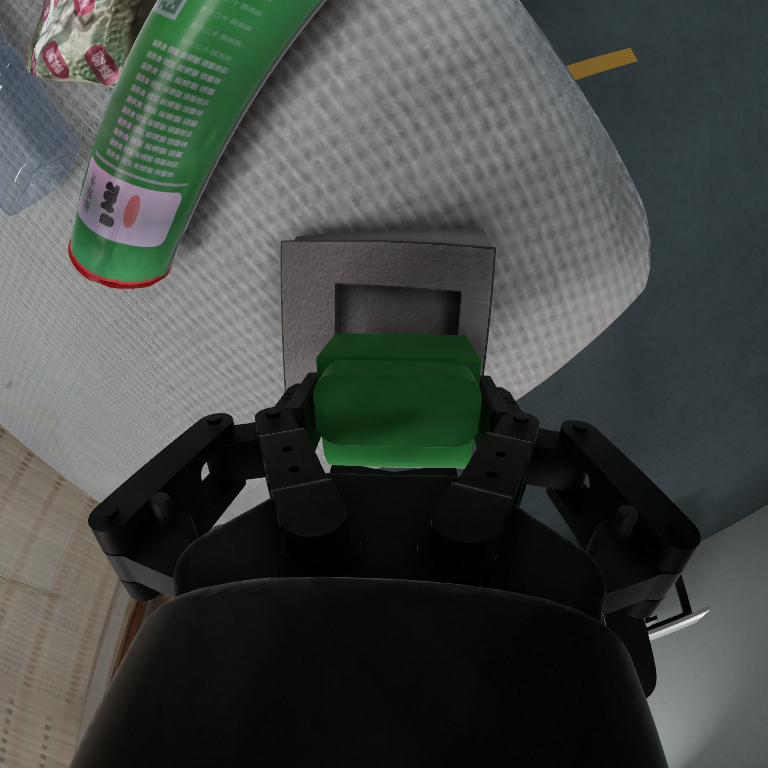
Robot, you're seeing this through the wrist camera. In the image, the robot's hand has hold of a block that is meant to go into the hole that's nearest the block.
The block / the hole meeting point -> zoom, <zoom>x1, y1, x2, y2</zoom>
<zoom>170, 220, 540, 590</zoom>
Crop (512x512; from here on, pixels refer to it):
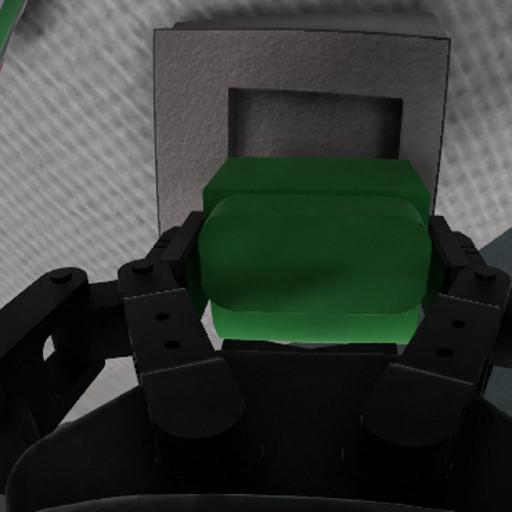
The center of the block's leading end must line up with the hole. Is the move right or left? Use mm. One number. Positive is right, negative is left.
-6
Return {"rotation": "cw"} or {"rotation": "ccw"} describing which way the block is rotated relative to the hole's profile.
{"rotation": "ccw"}
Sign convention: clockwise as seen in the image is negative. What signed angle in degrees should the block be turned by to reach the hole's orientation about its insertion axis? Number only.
-2
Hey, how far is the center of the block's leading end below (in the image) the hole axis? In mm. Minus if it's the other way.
20
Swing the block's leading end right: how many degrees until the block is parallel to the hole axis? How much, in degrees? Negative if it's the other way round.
10
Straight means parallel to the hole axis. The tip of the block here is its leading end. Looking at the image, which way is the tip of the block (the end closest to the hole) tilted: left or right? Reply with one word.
left
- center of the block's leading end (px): (317, 239)
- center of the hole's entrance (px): (309, 174)
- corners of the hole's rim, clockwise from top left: (228, 87), (403, 98), (388, 262), (228, 241)
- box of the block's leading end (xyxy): [227, 157, 410, 313]
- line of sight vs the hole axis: 19 degrees
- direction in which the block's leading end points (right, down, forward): [0.06, -0.35, 0.93]
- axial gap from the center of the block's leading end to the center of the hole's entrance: 12 mm
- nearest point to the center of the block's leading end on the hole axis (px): (301, 183)
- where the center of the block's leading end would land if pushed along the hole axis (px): (324, 228)
